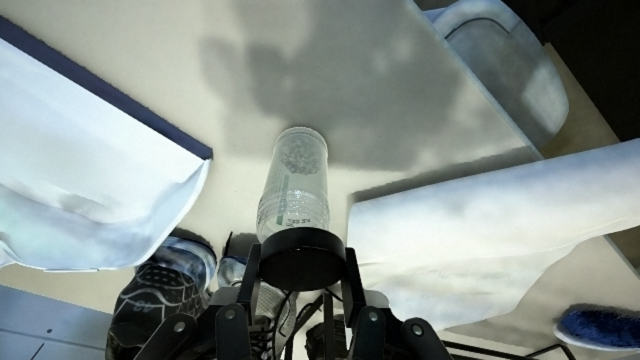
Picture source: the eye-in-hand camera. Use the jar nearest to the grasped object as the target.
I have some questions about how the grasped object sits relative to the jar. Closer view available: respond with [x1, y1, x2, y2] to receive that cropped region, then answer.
[260, 150, 400, 290]
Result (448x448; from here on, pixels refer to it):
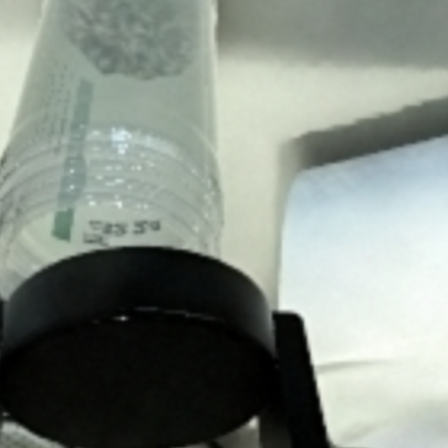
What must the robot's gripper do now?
Swing the grasped object's rear end 3° to the left and 4° nearer to the camera, pivoting on its leading end. Move the grasped object 7.6 mm to the left and 3.0 mm nearer to the camera. Then guide it straight on.
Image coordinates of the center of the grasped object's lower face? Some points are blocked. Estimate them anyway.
(137, 326)
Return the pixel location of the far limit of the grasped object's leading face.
(129, 392)
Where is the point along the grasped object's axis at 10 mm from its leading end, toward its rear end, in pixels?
(137, 376)
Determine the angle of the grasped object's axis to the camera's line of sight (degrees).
58
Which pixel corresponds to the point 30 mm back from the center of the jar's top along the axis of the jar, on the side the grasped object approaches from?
(85, 423)
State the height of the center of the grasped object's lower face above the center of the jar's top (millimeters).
8.5
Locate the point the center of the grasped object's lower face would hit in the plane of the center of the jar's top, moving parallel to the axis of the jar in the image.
(139, 289)
